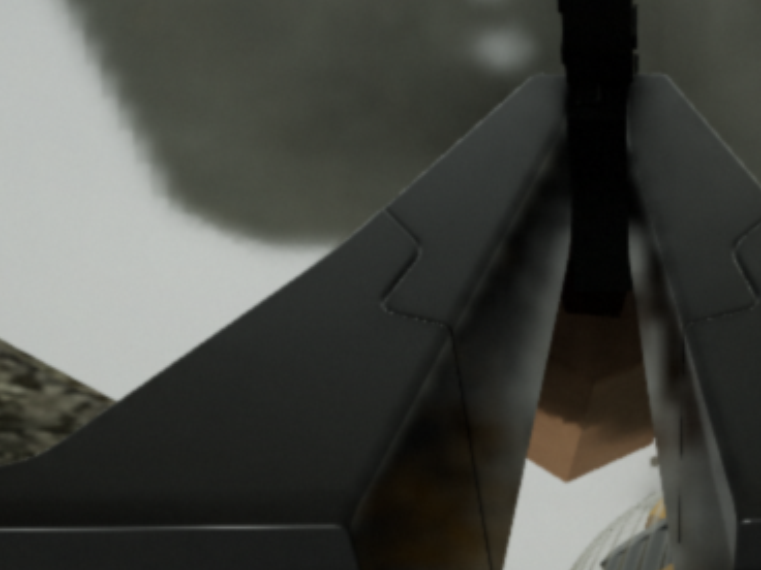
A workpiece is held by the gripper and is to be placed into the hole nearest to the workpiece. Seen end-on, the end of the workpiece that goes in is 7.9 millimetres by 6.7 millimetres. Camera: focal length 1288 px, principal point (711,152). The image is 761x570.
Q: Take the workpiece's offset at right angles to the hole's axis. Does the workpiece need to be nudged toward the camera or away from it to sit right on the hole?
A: Away from it
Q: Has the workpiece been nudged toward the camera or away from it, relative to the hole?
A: Toward it
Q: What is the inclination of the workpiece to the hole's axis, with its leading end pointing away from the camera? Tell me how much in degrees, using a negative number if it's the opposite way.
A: -3
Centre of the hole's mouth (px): (598,288)
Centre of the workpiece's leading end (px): (606,270)
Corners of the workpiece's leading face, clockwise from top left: (578,248), (636,248), (635,292), (575,292)
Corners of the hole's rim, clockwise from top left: (563,259), (634,266), (633,319), (560,312)
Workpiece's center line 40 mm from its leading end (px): (595,6)
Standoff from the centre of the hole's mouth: 6.5 mm
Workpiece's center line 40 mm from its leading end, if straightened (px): (669,33)
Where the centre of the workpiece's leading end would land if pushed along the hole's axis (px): (598,300)
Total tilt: 11°
